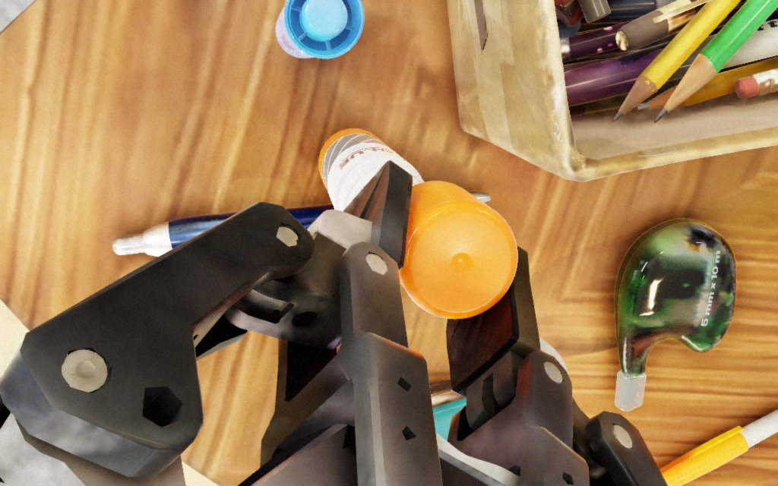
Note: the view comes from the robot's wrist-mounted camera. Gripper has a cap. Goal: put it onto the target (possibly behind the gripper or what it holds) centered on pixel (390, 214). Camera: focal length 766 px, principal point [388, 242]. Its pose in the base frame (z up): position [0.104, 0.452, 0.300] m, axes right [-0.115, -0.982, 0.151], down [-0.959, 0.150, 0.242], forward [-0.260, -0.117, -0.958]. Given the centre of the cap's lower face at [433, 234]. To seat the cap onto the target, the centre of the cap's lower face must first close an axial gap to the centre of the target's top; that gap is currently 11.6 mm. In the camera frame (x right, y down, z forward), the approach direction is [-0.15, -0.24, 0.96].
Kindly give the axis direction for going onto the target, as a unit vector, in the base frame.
[0.00, 0.00, -1.00]

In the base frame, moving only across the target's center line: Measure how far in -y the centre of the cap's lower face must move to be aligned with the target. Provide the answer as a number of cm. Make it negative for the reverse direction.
-0.86

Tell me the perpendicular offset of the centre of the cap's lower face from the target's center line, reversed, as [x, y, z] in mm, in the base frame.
[4.2, 8.6, 0.0]

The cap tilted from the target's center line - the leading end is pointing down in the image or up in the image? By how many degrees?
up, 2°

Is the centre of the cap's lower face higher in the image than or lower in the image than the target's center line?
lower

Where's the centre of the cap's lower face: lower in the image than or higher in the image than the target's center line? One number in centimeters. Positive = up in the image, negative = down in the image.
-0.31

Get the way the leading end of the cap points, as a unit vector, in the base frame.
[0.04, 0.05, -1.00]

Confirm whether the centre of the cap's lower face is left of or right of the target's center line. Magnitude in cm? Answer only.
right, 0.90 cm

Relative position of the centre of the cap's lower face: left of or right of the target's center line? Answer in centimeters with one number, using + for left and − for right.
-0.90
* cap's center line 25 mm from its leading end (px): [463, 264]
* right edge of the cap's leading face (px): [486, 232]
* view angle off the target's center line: 15°
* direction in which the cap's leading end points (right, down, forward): [-0.21, -0.27, 0.94]
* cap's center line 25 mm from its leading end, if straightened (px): [457, 261]
